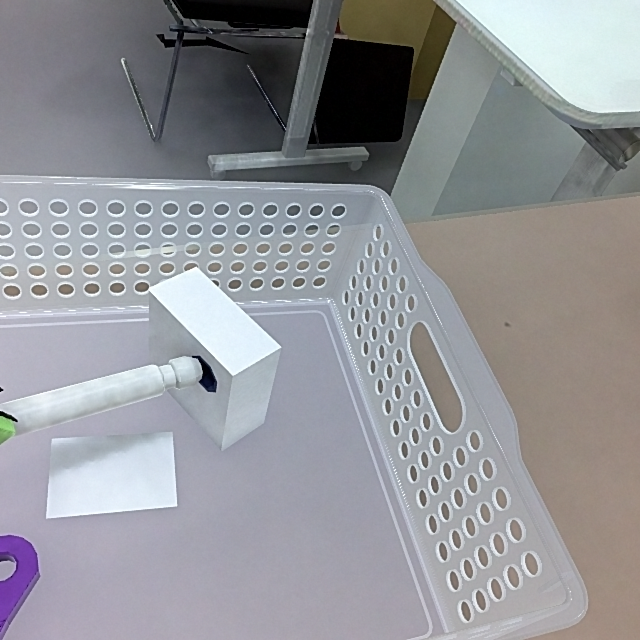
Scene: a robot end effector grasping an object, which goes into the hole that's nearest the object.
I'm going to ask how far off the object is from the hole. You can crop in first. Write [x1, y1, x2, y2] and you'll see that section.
[100, 320, 240, 460]
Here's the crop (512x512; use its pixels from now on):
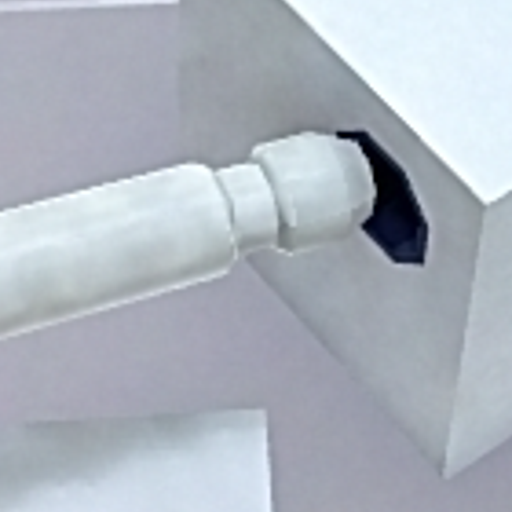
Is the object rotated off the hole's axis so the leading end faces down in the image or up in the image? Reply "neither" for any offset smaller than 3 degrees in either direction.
Down
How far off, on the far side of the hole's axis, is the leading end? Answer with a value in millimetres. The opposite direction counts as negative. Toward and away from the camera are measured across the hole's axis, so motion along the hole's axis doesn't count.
-2.3
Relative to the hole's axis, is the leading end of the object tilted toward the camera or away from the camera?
Toward
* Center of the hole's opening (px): [379, 197]
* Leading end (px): [360, 176]
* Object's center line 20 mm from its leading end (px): [188, 223]
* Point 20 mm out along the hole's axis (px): [230, 282]
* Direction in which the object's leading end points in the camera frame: [0.83, -0.21, 0.52]
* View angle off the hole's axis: 66 degrees
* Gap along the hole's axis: 1.8 mm
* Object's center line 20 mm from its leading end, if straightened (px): [208, 262]
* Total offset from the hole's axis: 3.9 mm
